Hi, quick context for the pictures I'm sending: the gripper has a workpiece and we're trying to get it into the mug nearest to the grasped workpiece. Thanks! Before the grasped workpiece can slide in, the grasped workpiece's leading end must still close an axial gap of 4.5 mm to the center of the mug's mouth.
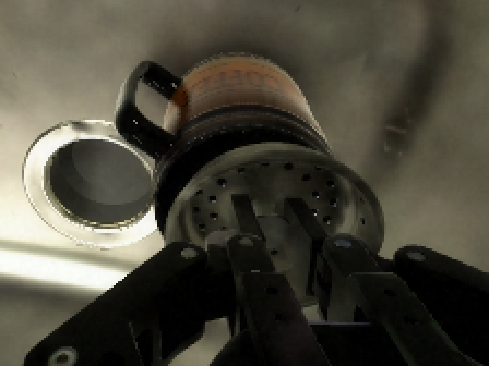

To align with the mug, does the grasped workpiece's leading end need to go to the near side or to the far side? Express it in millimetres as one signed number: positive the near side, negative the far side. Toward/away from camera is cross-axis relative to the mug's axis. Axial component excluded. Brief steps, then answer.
Leading end at (263, 204), mug at (246, 212)
Gap along the axis ≈ 4.5 mm
Pushed straight in, it lands at (261, 198)
Its miss has a component of 11.8 px to the near side
Scale that way ≈ 1.82 px/mm
Offset = 11.8 / 1.82 = 6.5 mm
Final answer: -6.5

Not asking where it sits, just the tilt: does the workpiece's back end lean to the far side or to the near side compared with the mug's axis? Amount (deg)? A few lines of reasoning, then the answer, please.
Leading end at (263, 204)
20 mm back along its center line: (270, 238)
If it were straight, that would be at (269, 235)
The difference has a component of 2.9 px to the far side
At about 2.0 px/mm, that's 2.9 / 2.0 = 1.4 mm
Its back end leans asin(1.4 / 20) = 4° that way, so its leading end points to the near side
Final answer: far side, 4 degrees
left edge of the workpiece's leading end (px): (191, 214)
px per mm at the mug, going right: 2.2
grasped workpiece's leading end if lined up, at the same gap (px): (247, 218)
